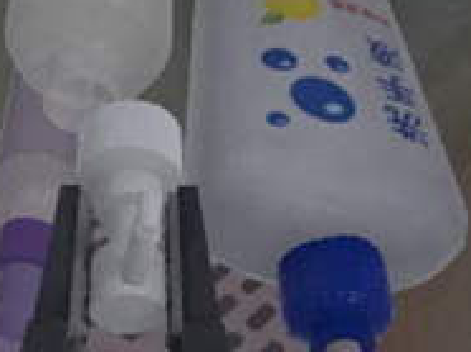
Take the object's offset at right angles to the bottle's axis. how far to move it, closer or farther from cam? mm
closer, 1.5 mm
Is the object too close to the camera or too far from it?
Too far
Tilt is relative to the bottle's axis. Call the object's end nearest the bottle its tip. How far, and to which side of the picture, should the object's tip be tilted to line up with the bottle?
2° to the right
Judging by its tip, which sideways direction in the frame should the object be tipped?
Right
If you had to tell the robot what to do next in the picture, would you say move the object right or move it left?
I'd say move it left.
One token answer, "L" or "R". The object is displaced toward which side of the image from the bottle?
R
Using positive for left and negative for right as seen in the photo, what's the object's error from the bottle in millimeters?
-12.8 mm
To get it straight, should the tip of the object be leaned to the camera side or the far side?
Lean it 2° to the camera side.
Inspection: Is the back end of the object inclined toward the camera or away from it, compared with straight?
The back end is inclined 2° toward the camera.
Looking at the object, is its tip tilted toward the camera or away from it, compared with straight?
away
